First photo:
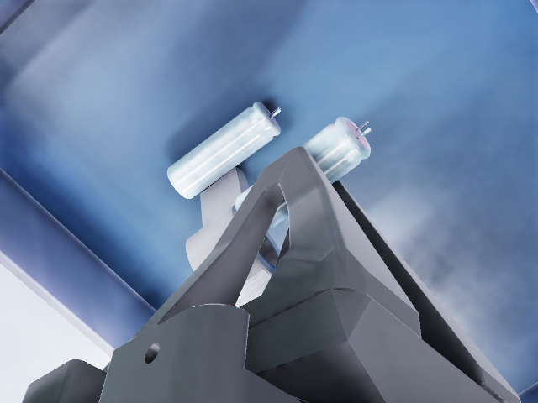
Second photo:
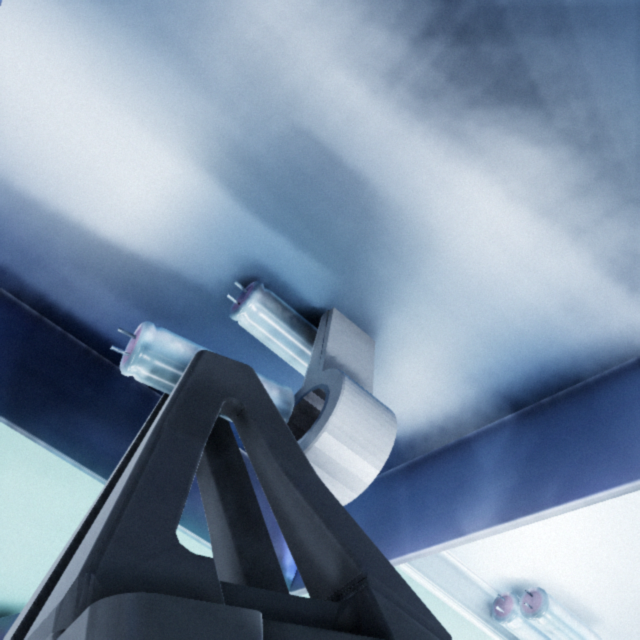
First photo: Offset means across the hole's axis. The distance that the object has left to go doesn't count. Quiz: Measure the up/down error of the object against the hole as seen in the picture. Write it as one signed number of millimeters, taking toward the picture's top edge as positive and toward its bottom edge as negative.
+8.9 mm
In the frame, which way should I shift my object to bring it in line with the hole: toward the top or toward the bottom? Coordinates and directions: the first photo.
bottom
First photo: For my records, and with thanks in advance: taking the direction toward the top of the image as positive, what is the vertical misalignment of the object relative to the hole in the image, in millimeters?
+8.9 mm
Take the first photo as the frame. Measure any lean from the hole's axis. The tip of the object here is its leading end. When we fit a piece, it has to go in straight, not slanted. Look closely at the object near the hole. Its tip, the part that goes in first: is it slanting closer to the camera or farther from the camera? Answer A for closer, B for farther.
B
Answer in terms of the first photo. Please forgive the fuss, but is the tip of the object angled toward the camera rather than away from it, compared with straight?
No
